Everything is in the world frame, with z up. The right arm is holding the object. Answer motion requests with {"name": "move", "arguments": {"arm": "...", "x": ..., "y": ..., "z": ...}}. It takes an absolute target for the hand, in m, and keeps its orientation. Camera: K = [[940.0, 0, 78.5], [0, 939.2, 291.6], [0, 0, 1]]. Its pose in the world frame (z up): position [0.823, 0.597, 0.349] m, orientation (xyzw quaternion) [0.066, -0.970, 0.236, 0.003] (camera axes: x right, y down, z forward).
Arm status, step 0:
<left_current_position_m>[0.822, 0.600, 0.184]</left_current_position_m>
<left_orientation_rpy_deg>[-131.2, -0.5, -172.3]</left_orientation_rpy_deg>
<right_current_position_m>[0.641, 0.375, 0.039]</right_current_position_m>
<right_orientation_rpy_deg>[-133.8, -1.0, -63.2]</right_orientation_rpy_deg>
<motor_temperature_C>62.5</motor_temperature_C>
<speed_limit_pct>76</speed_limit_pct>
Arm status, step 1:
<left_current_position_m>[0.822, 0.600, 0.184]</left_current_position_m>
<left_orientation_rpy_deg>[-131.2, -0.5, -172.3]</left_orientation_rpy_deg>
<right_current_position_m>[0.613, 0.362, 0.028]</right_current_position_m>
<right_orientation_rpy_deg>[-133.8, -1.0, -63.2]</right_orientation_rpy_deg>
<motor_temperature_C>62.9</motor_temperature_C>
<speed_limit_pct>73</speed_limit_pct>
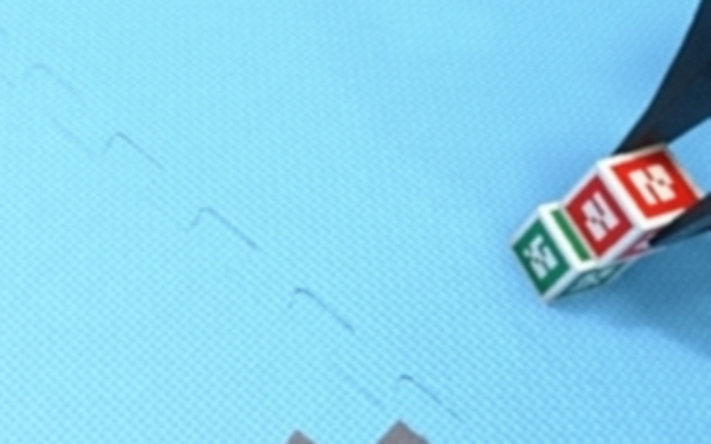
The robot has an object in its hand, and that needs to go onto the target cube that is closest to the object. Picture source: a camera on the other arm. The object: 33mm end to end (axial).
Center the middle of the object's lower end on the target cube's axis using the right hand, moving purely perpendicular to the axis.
{"name": "move", "arguments": {"arm": "right", "x": 0.621, "y": 0.364, "z": 0.028}}
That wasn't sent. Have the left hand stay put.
{"name": "move", "arguments": {"arm": "left", "x": 0.822, "y": 0.600, "z": 0.184}}
